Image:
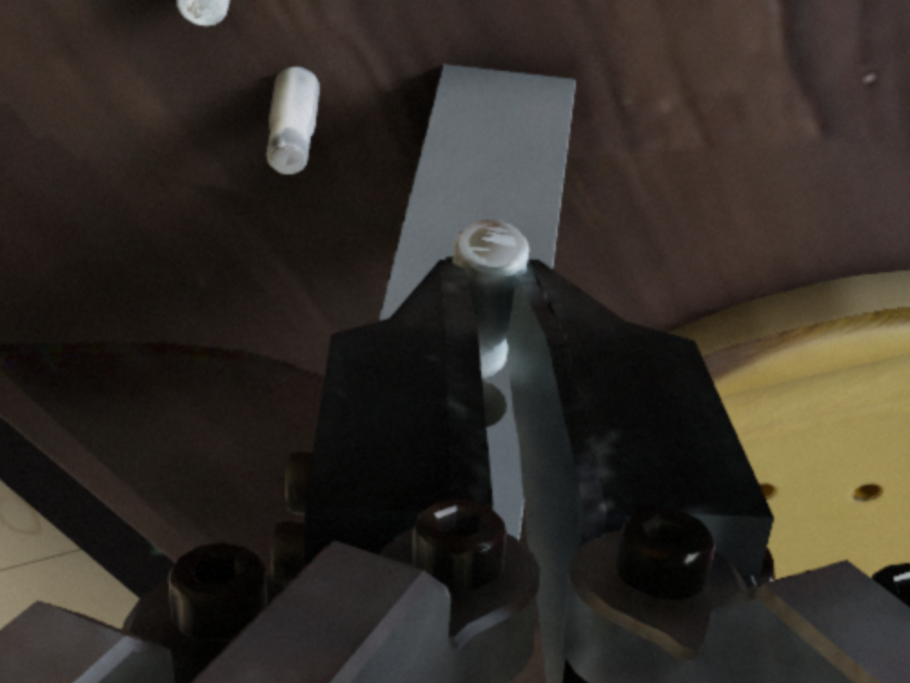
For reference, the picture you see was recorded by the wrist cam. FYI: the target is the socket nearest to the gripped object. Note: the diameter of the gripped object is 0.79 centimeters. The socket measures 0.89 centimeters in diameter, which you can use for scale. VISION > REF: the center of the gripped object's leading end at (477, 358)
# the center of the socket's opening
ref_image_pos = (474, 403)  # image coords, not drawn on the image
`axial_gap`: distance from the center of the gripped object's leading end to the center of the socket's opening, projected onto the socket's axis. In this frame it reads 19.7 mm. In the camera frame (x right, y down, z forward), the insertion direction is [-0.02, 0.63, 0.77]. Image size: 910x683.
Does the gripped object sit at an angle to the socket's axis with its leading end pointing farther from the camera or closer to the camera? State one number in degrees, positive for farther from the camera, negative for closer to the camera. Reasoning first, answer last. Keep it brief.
If it were straight, the gripped object would be seen about 43° from end-on
It's seen about 39° from end-on
Its back end leans 43 - 39 = 4° closer to the camera, so its leading end points farther from the camera
Answer: 4
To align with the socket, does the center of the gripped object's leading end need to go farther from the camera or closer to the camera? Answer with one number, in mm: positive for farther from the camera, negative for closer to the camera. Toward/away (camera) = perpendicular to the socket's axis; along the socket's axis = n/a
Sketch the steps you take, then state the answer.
Leading end at (477, 358), socket at (474, 403)
Gap along the axis ≈ 19.7 mm
Pushed straight in, it lands at (466, 459)
Its miss has a component of 56.1 px closer to the camera
Scale that way ≈ 5.72 px/mm
Offset = 56.1 / 5.72 = 9.8 mm
Answer: 9.8
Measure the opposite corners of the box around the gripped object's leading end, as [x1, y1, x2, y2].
[449, 336, 506, 380]
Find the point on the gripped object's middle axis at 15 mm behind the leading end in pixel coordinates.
(488, 271)
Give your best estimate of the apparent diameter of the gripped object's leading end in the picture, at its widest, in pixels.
57 px
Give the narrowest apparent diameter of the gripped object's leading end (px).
44 px
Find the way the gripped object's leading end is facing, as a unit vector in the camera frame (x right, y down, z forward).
[-0.01, 0.58, 0.82]
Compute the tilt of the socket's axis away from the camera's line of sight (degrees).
41 degrees
